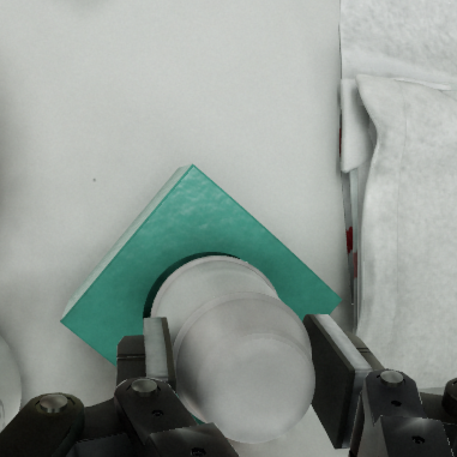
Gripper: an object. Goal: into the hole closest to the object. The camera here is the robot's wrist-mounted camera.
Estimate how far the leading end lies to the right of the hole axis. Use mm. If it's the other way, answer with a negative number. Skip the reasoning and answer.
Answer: -1.2
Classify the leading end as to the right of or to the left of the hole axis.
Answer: left
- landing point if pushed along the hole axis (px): [207, 309]
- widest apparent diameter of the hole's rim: 135 px
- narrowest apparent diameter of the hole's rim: 129 px
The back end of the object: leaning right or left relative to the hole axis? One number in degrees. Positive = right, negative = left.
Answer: -1
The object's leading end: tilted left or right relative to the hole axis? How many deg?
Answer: right, 1 degree
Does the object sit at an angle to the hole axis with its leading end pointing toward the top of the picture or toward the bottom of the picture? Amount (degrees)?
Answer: 0 degrees
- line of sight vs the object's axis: 16 degrees
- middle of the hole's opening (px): [210, 319]
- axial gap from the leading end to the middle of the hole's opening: 20.6 mm
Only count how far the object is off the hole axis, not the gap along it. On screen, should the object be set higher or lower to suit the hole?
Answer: lower
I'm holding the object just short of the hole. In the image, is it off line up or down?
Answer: up
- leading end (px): [216, 321]
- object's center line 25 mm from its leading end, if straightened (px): [229, 340]
